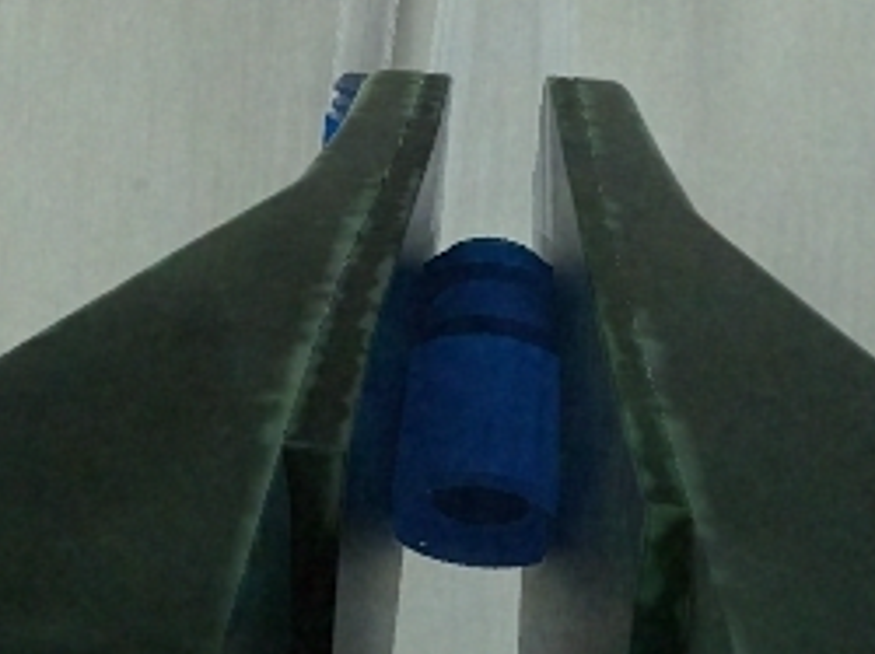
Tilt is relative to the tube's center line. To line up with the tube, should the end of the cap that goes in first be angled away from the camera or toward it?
away
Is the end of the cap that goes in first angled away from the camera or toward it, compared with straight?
toward
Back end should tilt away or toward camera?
toward
